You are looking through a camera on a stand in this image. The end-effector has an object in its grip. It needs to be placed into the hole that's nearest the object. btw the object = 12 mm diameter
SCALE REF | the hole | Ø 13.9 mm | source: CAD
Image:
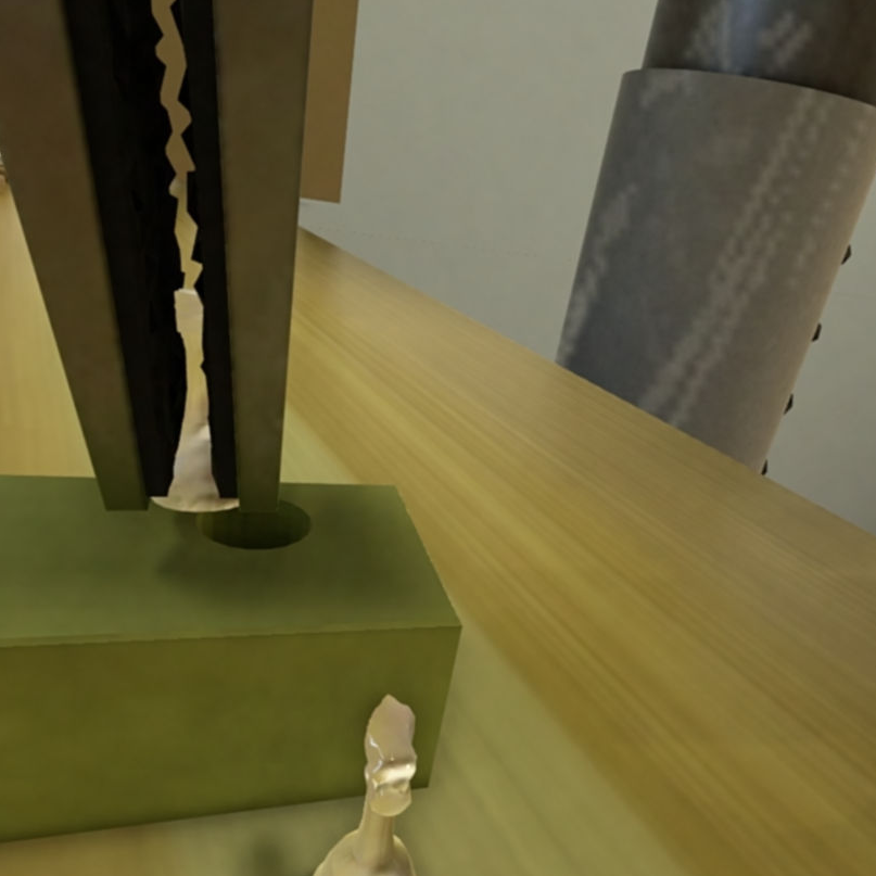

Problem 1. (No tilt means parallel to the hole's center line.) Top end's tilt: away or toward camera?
away

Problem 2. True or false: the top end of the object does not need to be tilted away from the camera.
True

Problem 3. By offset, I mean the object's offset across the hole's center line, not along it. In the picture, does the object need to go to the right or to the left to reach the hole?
It needs to go to the right.

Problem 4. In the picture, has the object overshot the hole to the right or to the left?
It has overshot to the left.

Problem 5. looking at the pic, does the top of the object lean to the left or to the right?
left

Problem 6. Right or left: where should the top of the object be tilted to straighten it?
right
